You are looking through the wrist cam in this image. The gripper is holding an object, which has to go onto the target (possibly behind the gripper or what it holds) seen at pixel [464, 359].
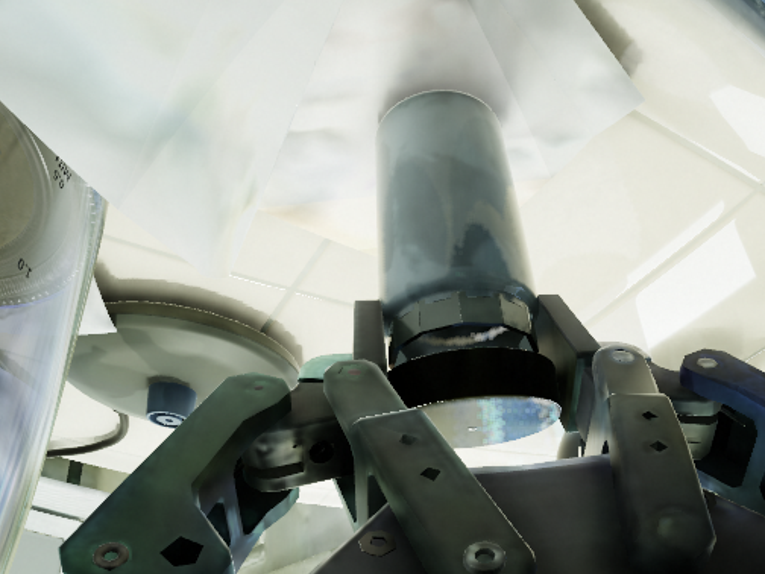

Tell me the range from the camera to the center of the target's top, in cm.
15.9 cm
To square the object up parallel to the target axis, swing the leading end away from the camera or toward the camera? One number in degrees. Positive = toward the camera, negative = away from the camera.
-5
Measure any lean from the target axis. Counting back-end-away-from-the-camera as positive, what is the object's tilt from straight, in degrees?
5 degrees
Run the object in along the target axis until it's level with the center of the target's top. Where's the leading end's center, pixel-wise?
[465, 359]
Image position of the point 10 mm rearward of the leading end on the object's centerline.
[471, 419]
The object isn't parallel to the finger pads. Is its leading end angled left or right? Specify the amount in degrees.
0 deg
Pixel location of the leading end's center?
[467, 381]
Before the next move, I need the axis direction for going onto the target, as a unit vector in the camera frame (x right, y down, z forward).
[-0.05, -0.76, 0.65]
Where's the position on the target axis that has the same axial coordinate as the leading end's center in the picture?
[466, 381]
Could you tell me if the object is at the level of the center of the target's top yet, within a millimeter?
no
